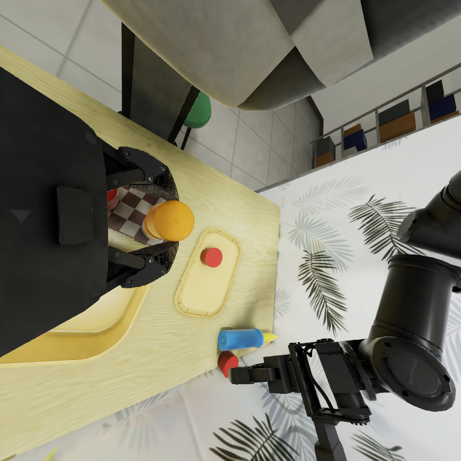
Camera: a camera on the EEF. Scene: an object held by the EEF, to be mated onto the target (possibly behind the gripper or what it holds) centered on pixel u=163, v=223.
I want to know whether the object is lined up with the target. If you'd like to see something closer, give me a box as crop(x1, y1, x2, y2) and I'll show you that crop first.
crop(100, 170, 200, 270)
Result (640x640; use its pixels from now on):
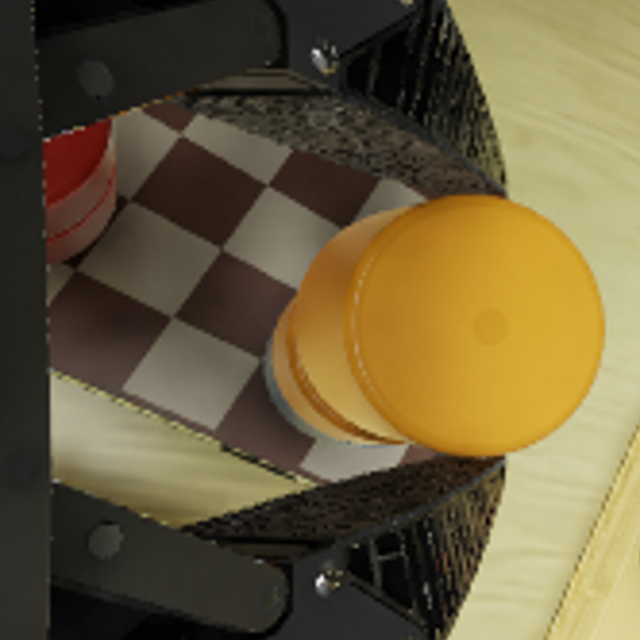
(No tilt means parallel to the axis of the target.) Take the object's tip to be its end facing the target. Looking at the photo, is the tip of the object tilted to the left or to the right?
To the left.
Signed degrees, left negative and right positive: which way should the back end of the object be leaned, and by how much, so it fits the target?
-7°
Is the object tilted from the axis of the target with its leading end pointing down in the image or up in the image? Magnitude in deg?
up, 6°
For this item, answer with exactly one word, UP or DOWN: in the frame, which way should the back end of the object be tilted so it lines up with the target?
UP
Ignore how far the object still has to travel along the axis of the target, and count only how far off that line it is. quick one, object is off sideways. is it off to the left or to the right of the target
to the left
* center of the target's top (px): (404, 345)
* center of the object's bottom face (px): (423, 326)
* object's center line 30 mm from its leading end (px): (476, 327)
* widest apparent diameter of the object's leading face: 241 px
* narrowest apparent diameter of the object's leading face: 228 px
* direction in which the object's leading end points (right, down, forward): [-0.70, -0.06, 0.71]
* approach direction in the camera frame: [-0.62, 0.06, 0.79]
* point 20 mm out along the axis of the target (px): (423, 337)
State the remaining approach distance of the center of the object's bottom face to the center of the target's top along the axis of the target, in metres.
Hard to tell from nearly end-on: about 0.0150 to 0.0430 m. A side view would settle it.
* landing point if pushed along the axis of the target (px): (387, 342)
